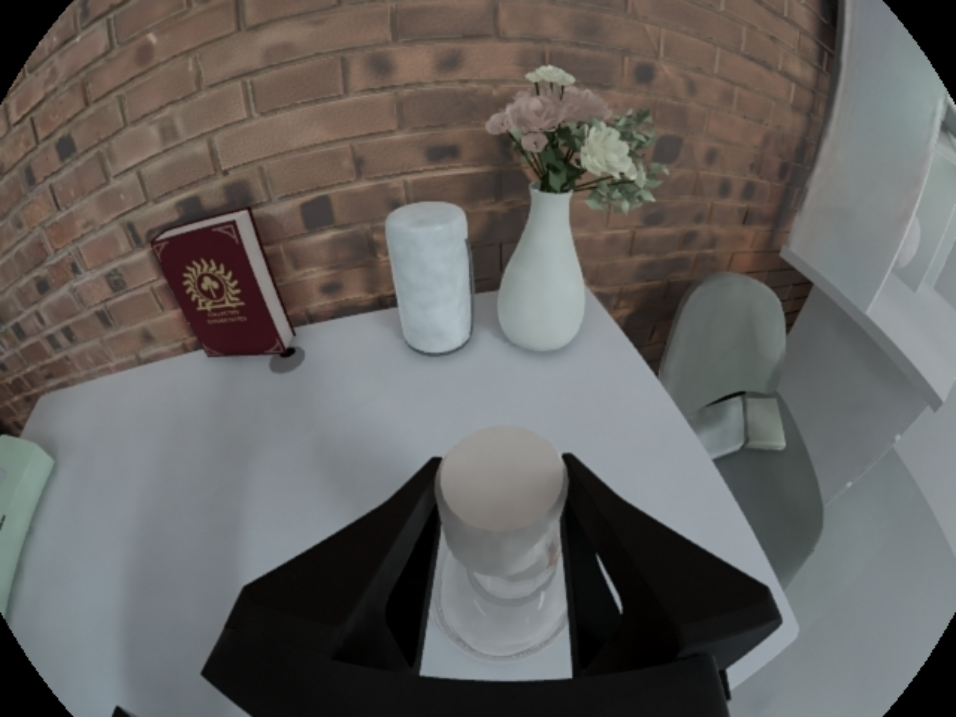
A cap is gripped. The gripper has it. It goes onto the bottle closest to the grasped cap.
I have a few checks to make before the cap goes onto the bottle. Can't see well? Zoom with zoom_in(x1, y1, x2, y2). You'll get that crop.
zoom_in(400, 430, 610, 640)
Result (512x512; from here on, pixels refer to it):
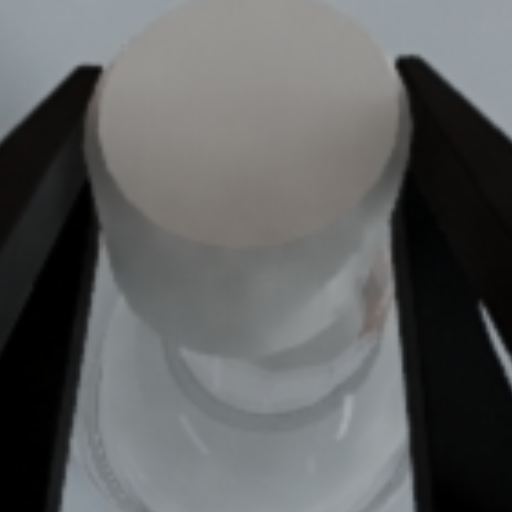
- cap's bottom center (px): (243, 225)
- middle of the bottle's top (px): (284, 272)
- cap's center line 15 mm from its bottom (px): (246, 172)
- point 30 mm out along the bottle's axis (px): (302, 190)
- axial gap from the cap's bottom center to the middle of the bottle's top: 10 mm
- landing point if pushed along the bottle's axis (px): (241, 249)
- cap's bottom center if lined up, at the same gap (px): (289, 250)

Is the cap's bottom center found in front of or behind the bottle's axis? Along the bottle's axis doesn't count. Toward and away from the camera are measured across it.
behind

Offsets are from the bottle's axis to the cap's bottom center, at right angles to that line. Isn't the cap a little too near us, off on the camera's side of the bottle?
No

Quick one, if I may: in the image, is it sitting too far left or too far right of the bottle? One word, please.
left

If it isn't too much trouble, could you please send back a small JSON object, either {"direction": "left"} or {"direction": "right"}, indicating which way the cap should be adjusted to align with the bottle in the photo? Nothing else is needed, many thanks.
{"direction": "right"}

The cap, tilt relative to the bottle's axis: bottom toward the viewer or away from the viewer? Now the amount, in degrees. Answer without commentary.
toward, 4.5 deg

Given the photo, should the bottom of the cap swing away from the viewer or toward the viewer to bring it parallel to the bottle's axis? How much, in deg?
away, 4.5 deg
